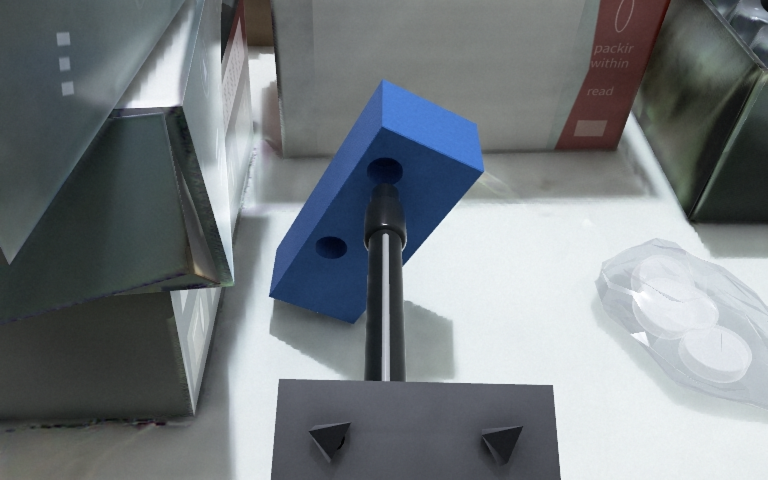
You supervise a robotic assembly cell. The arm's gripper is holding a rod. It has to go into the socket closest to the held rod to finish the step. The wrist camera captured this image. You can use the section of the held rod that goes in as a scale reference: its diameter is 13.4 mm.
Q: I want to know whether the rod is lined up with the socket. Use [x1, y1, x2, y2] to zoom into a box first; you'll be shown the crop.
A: [300, 150, 470, 320]
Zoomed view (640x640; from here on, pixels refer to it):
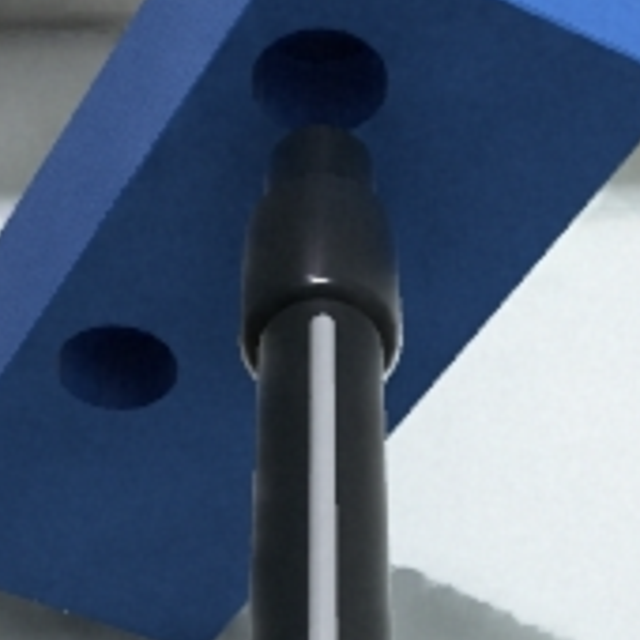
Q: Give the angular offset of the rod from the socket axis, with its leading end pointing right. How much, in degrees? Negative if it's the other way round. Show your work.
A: Leading end at [320, 167]
50 mm back along its center line: [320, 403]
If it were straight, that would be at [320, 473]
The difference has a component of 0.1 px right
At about 9.26 px/mm, that's 0.1 / 9.26 = 0.0 mm
Its back end leans asin(0.0 / 50) = 0° that way
So: 0
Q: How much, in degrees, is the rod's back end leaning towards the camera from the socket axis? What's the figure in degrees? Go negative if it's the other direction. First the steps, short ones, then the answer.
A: If it were straight, the rod would be seen about 42° from end-on
It's seen about 30° from end-on
Its back end leans 42 - 30 = 12° closer to the camera, so its leading end points farther from the camera
So: 12
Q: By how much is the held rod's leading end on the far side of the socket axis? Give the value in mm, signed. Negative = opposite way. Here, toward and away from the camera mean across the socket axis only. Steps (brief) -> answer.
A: Leading end at [320, 167], socket at [319, 83]
Gap along the axis ≈ 8.5 mm
Pushed straight in, it lands at [320, 122]
Its miss has a component of 39.4 px farther from the camera
Scale that way ≈ 6.12 px/mm
Offset = 39.4 / 6.12 = 6.4 mm
So: 6.4
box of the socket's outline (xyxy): [251, 29, 387, 134]
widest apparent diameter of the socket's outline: 137 px
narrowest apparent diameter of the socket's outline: 106 px
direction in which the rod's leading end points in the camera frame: [0.00, -0.56, 0.83]
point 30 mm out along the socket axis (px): [319, 250]
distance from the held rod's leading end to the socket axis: 6.4 mm
